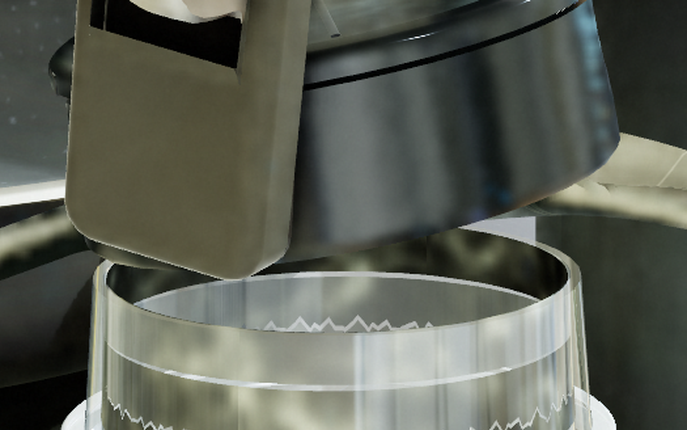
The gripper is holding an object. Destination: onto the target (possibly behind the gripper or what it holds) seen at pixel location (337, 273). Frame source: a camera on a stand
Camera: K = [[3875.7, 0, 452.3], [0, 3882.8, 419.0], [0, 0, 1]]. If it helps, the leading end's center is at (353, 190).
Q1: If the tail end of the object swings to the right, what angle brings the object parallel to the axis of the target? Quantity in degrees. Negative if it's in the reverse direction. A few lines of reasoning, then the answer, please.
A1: Leading end at (353, 190)
10 mm back along its center line: (334, 94)
If it were straight, that would be at (352, 92)
The difference has a component of 18.1 px to the left
At about 10.02 px/mm, that's 18.1 / 10.02 = 1.8 mm
Its tail end leans asin(1.8 / 10) = 10° that way, so its leading end points to the right
Final answer: 10
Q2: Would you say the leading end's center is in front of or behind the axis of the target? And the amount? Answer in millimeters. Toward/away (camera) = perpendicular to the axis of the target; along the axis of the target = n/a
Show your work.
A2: Leading end at (353, 190), target at (337, 273)
Gap along the axis ≈ 6.9 mm
Pushed straight on, it lands at (353, 257)
Its miss has a component of 15.7 px away from the viewer
Scale that way ≈ 2.4 px/mm
Offset = 15.7 / 2.4 = 6.5 mm
Final answer: behind, 6.5 mm
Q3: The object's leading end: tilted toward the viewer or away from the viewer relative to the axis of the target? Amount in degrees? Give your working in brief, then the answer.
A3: If it were straight, the object would be seen about 77° from end-on
It's seen about 78° from end-on
Its tail end leans 78 - 77 = 1° away from the viewer, so its leading end points toward the viewer
Final answer: toward, 1 deg
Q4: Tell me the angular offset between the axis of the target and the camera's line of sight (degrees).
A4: 76 deg
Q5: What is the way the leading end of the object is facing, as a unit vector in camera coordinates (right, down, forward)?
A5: [0.18, 0.95, 0.27]
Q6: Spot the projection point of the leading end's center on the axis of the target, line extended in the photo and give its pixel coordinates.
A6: (336, 205)
